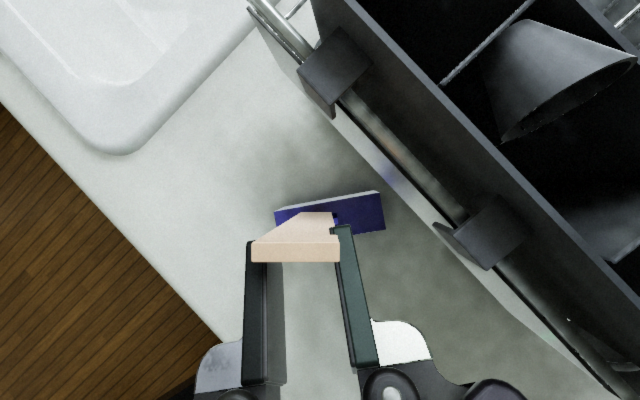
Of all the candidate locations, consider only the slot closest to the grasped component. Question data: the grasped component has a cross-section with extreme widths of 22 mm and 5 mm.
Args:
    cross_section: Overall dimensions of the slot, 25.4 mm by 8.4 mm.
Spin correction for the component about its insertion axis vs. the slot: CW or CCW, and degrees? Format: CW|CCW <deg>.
CCW 10.2

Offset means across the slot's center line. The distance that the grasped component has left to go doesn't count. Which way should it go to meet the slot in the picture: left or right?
Right

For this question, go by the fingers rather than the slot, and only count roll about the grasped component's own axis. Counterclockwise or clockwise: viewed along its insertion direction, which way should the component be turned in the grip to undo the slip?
It should be turned counterclockwise in the grip.

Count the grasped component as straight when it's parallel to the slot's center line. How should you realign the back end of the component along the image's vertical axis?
Tilt it down

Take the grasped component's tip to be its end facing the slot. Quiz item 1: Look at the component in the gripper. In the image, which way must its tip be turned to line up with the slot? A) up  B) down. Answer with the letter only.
A

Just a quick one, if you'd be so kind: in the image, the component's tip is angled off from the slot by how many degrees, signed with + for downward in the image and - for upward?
+3.4°

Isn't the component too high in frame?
Yes

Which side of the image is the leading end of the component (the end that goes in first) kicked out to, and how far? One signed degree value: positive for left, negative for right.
3.4°
